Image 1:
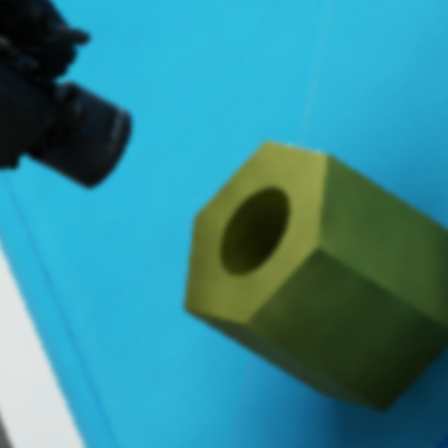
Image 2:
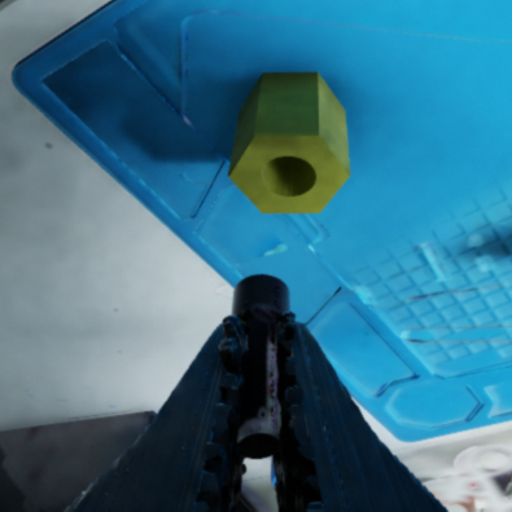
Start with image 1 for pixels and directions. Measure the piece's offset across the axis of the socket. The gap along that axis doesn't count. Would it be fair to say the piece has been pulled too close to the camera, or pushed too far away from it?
pulled

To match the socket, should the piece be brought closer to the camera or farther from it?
Farther

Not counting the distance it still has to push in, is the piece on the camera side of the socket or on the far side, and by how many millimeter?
On the camera side, 5.4 mm.

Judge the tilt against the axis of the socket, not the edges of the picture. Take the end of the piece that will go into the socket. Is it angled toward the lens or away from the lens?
Toward the lens

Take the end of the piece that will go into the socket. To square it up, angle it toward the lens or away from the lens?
Away from the lens

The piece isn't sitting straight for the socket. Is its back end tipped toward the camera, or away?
Away

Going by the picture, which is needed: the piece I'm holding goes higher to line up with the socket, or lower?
higher

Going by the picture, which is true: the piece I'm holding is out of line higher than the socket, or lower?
lower

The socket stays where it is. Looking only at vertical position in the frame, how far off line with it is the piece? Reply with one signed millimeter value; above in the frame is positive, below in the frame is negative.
-1.0 mm
